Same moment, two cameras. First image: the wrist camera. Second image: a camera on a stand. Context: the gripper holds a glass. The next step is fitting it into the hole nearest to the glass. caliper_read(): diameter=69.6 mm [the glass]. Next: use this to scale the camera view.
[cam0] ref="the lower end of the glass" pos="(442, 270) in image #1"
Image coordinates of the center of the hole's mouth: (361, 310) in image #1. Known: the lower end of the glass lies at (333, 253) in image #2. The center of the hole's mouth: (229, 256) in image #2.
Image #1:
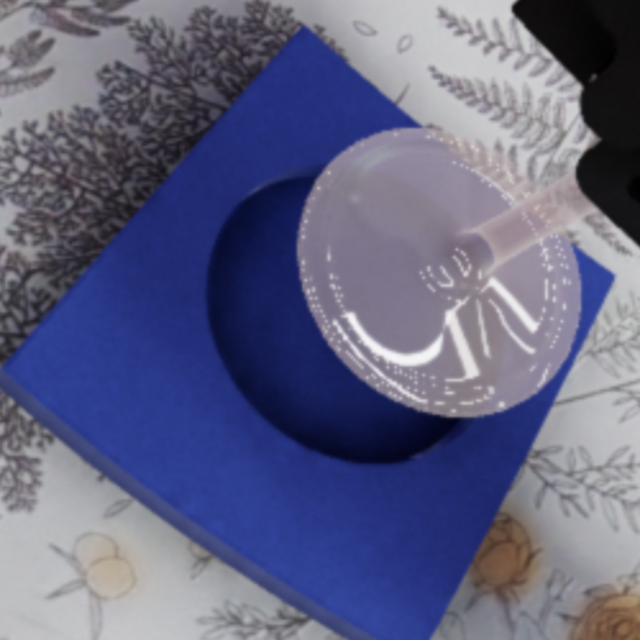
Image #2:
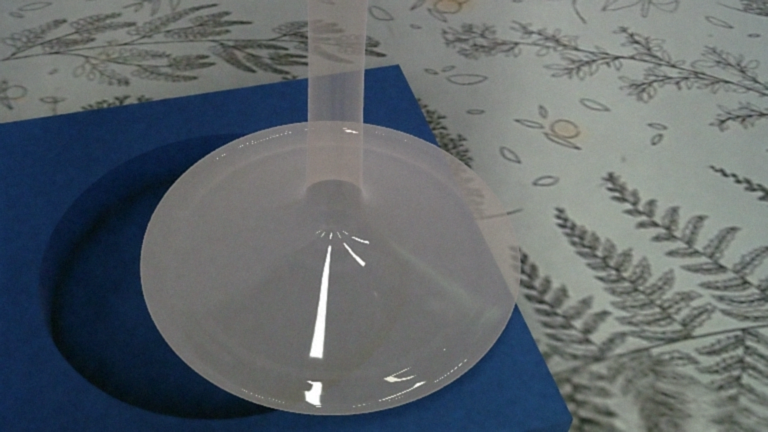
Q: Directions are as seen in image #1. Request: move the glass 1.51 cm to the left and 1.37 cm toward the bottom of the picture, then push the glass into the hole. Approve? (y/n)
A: Yes. It's already straight, so go ahead.
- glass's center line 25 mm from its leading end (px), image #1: (493, 242)
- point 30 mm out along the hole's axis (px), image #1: (416, 283)
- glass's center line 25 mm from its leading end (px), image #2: (334, 156)
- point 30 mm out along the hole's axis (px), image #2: (215, 142)
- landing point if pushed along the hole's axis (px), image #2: (332, 273)
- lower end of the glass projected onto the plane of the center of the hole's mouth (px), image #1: (431, 276)
